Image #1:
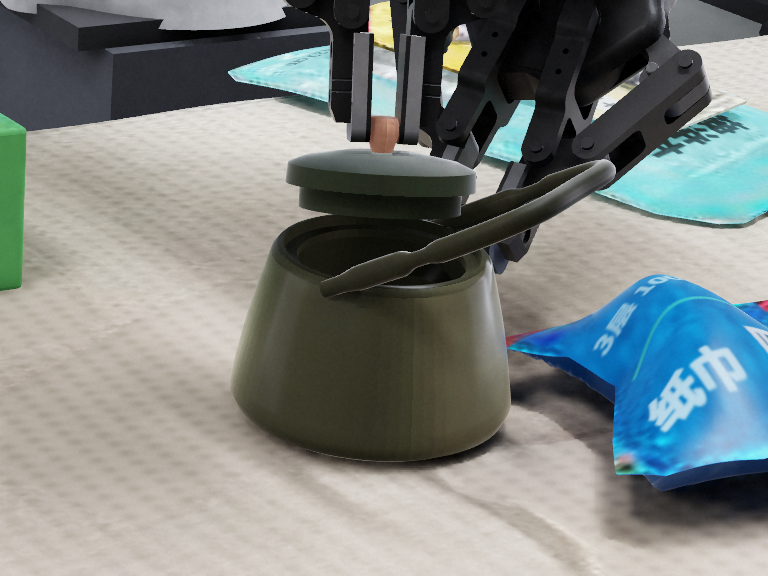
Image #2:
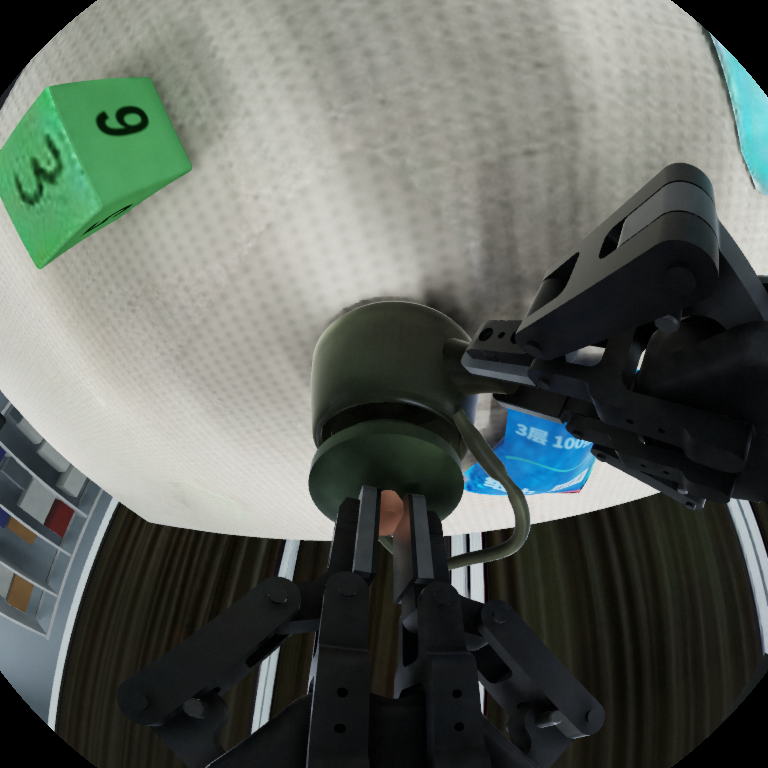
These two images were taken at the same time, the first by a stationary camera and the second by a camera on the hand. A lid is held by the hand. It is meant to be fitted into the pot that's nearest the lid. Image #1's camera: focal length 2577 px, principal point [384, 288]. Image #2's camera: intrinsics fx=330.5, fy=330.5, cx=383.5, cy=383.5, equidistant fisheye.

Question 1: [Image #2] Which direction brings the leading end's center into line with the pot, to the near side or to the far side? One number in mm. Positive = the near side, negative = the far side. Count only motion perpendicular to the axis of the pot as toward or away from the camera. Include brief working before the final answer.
Image #2: leading end at [386, 468], pot at [390, 450]
Image #1: leading end at [379, 209], pot at [382, 248]
Let g be the gap along the axis, d the offset away from image #2's camera, and s the offset to the right in image #2
s ≈ -1.1 mm
In image #2 it looks 8.3 mm out along the axis: 0.82 g + 0.57 d = 8.3
In image #1 it looks 13.3 mm out along the axis: 0.94 g - 0.34 d + 0.11 s = 13.3
Solving: g = 12.9 mm, d = -3.9 mm
Final answer: -3.9
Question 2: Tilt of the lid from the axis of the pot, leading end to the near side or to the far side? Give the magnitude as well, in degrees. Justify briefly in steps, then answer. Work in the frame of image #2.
If it were straight, the lid would be seen about 59° from end-on
It's seen about 45° from end-on
Its rear end leans 59 - 45 = 14° to the near side, so its leading end points to the far side
Final answer: Far side, 14°
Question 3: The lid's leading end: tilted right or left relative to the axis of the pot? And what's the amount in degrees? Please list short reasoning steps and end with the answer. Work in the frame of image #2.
Leading end at [386, 468]
30 mm back along its center line: [385, 522]
If it were straight, that would be at [381, 531]
The difference has a component of 3.4 px right
At about 2.55 px/mm, that's 3.4 / 2.55 = 1.3 mm
Its rear end leans asin(1.3 / 30) = 2° that way, so its leading end points left
Final answer: Left, 2°
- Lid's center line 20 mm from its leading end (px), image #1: [382, 152]
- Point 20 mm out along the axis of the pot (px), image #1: [387, 194]
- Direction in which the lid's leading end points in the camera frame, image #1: [-0.06, 0.99, 0.13]
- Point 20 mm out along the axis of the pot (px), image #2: [387, 487]
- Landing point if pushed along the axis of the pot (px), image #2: [388, 445]
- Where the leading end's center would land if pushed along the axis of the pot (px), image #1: [376, 244]
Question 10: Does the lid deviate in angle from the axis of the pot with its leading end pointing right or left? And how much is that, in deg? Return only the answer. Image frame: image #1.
Right, 2°
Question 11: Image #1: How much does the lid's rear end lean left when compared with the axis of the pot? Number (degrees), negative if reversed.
+2
